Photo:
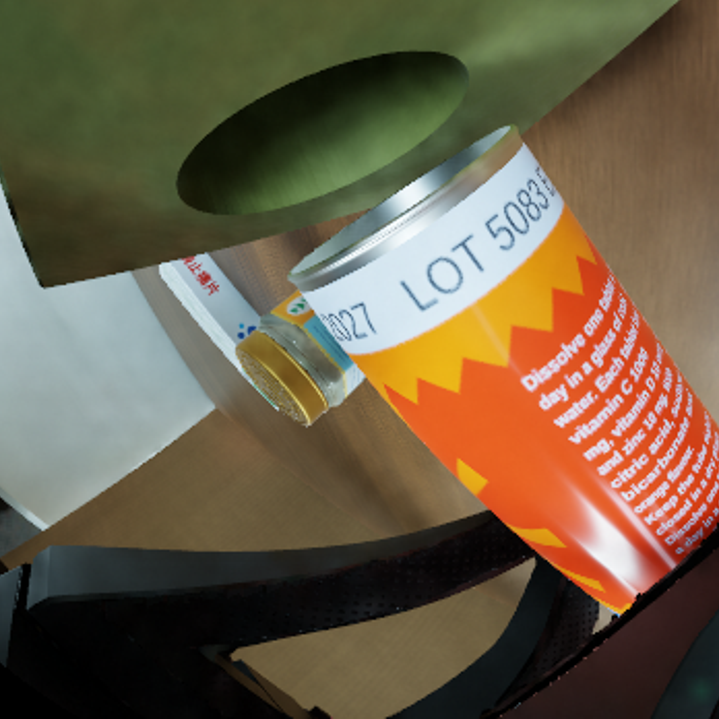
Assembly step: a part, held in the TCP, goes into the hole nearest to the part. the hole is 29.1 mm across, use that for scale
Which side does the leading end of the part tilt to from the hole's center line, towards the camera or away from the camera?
towards

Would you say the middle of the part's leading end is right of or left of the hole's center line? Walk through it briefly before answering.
Leading end at (399, 198), hole at (329, 146)
Gap along the axis ≈ 5.7 mm
Pushed straight in, it lands at (376, 151)
Its miss has a component of 40.5 px right
Scale that way ≈ 10.02 px/mm
Offset = 40.5 / 10.02 = 4.0 mm
=> right

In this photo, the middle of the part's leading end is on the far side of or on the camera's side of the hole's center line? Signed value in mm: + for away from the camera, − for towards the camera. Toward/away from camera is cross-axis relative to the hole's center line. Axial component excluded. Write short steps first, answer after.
Leading end at (399, 198), hole at (329, 146)
Gap along the axis ≈ 5.7 mm
Pushed straight in, it lands at (376, 151)
Its miss has a component of 23.7 px away from the camera
Scale that way ≈ 3.23 px/mm
Offset = 23.7 / 3.23 = 7.3 mm
=> 7.3

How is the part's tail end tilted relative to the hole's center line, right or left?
right
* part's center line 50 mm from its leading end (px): (636, 496)
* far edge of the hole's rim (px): (351, 183)
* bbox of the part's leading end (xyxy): [286, 122, 513, 276]
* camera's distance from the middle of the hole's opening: 5.0 cm
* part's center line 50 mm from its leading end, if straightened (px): (630, 580)
